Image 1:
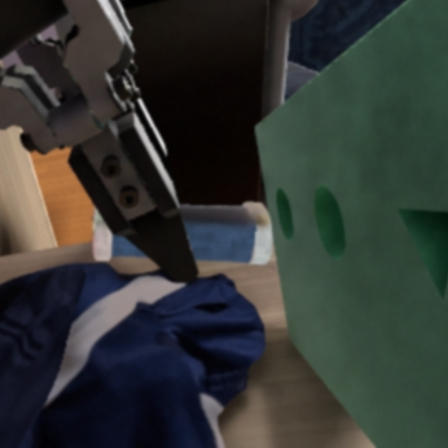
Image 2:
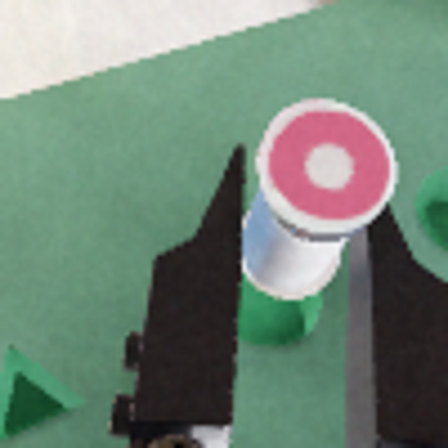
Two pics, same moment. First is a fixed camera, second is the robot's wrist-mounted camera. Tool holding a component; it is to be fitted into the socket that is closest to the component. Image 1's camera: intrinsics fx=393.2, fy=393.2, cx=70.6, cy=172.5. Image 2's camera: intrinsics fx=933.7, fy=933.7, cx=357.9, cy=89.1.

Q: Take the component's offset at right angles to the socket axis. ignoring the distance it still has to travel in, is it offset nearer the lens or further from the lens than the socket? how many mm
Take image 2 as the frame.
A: further from the lens, 2.5 mm

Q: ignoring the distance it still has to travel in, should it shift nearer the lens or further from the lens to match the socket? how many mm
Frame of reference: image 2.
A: nearer the lens, 2.5 mm

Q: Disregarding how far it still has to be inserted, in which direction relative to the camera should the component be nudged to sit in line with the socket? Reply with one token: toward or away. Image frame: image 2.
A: toward

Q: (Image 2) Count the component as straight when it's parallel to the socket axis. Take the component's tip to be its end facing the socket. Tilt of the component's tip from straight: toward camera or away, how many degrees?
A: Away, 8°
